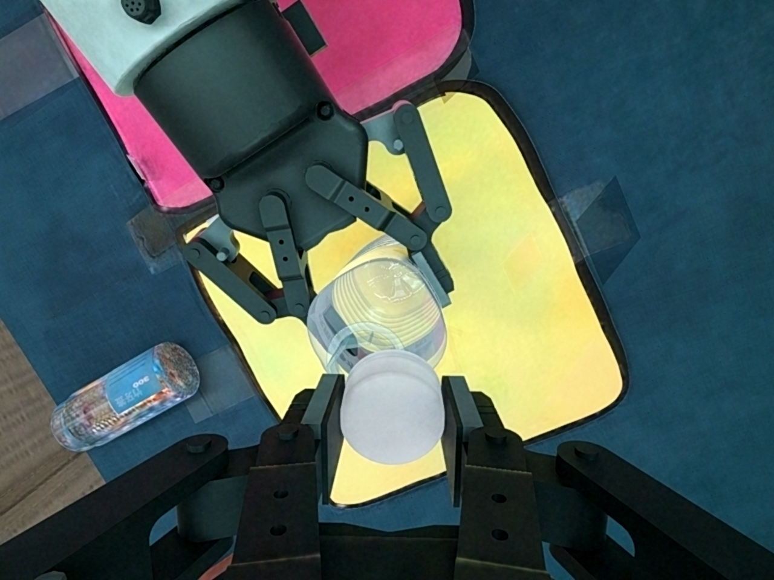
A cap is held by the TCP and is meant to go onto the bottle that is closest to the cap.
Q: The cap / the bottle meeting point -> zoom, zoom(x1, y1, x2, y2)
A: zoom(310, 260, 540, 490)
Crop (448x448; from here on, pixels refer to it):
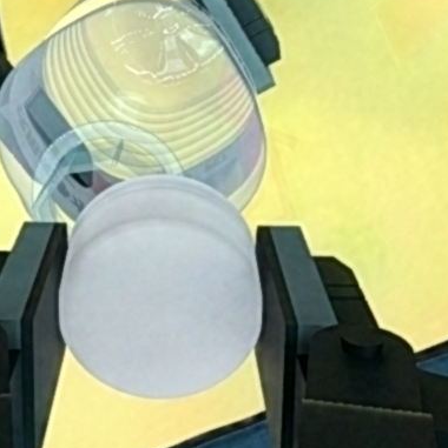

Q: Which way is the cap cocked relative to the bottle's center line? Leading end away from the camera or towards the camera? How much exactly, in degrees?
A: towards, 5°

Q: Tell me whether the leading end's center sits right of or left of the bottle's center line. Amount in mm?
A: right, 12 mm

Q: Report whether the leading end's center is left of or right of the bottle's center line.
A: right

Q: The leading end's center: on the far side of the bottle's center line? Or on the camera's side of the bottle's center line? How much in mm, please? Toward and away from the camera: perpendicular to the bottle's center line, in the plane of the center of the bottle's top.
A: camera's side, 4 mm

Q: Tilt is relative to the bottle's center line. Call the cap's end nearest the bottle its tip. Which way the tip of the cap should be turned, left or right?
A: It should be turned to the right.
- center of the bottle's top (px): (100, 225)
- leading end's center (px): (161, 259)
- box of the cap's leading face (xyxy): [67, 174, 255, 340]
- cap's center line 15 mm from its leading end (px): (160, 309)
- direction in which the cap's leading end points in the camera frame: [0.02, -0.31, 0.95]
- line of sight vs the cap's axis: 30°
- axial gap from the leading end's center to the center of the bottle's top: 16 mm
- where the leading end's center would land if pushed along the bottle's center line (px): (167, 224)
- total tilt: 7°
